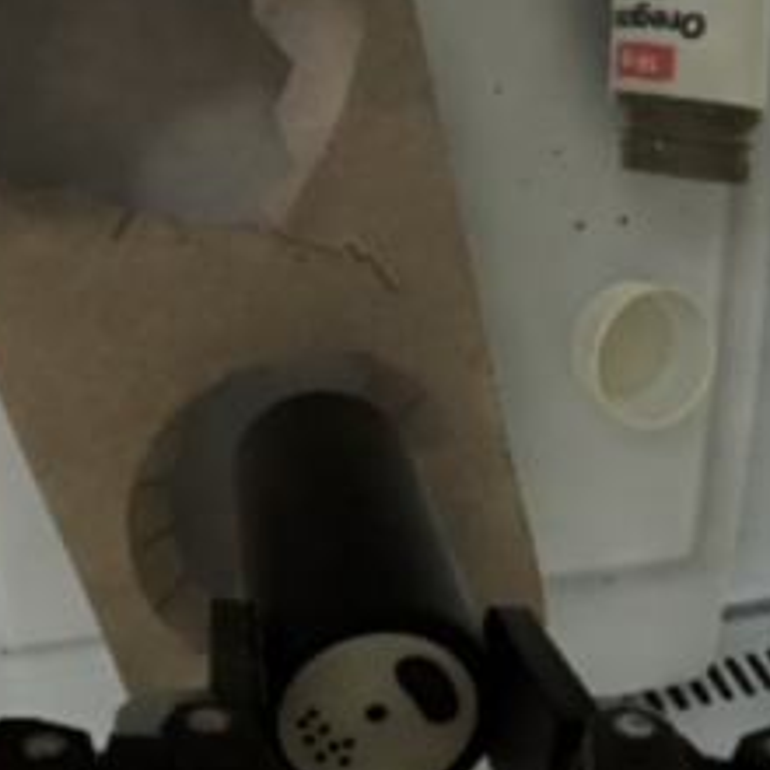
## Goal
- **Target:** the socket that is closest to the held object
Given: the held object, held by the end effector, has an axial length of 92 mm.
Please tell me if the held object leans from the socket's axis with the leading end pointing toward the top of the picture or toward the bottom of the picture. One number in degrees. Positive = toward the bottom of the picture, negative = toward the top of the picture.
-3
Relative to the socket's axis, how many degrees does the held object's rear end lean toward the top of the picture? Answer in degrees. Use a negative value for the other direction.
-3
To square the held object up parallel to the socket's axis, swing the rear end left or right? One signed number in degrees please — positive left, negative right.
-10
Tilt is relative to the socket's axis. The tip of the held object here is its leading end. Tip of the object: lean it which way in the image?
Left
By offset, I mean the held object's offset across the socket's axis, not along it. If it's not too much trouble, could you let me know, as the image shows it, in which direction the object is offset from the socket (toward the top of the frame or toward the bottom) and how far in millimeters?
Toward the top of the frame, 13 mm
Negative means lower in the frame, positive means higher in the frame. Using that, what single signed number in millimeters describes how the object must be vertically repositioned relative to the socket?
-13 mm
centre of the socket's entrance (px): [310, 520]
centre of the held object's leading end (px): [321, 476]
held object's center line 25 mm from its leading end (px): [333, 525]
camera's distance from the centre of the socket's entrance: 25.3 cm
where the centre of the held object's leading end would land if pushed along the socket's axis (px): [313, 467]
